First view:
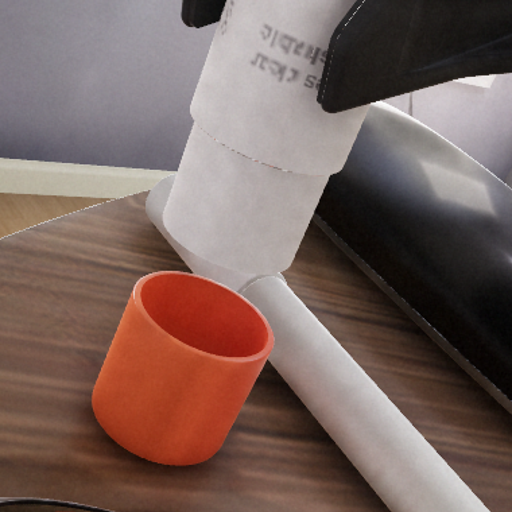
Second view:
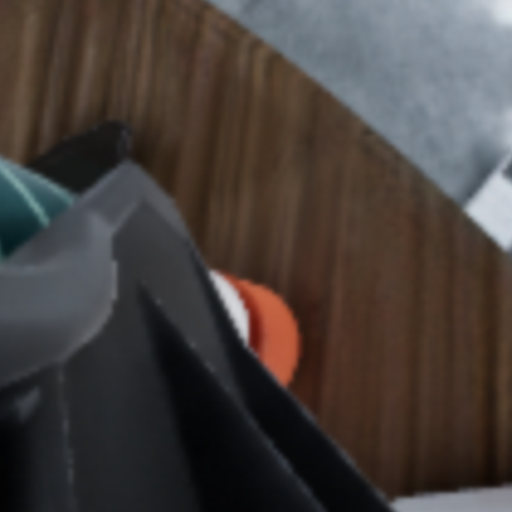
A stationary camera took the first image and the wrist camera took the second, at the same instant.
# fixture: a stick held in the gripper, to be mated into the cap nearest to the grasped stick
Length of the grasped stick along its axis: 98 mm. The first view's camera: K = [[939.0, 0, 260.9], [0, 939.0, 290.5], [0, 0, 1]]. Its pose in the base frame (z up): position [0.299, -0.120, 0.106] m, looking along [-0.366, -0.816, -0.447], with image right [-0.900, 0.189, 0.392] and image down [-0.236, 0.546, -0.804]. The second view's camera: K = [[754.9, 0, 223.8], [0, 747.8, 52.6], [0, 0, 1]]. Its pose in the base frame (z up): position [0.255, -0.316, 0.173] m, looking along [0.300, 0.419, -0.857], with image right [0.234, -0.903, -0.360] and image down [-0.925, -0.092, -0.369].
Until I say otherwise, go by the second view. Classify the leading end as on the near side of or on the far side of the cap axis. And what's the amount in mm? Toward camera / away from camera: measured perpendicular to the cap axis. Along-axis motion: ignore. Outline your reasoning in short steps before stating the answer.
The second view: leading end at (186, 333), cap at (202, 339)
The first view: leading end at (228, 236), cap at (205, 313)
Let g be the gap along the axis, d the offset away from the second view's camera, and s the offset downward in the second view
s ≈ -0.7 mm
In the second view it looks 3.0 mm out along the axis: 0.39 g + 0.92 d + 0.01 s = 3.0
In the first view it looks 13.7 mm out along the axis: 0.87 g - 0.43 d + 0.24 s = 13.7
Solving: g = 14.5 mm, d = -2.9 mm
Answer: 2.9 mm to the near side
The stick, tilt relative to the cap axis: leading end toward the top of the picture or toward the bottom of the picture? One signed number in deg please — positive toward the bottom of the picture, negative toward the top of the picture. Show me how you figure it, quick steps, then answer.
Leading end at (186, 333)
10 mm back along its center line: (164, 328)
If it were straight, that would be at (162, 331)
The difference has a component of 3.0 px toward the top of the picture
At about 6.25 px/mm, that's 3.0 / 6.25 = 0.5 mm
Its tail end leans asin(0.5 / 10) = 3° that way, so its leading end points toward the bottom of the picture
Answer: 3
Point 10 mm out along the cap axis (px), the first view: (226, 267)
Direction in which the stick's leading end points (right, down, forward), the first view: [-0.34, 0.82, 0.46]
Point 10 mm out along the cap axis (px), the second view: (182, 337)
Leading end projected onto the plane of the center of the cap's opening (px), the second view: (216, 337)
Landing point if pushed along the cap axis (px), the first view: (197, 304)
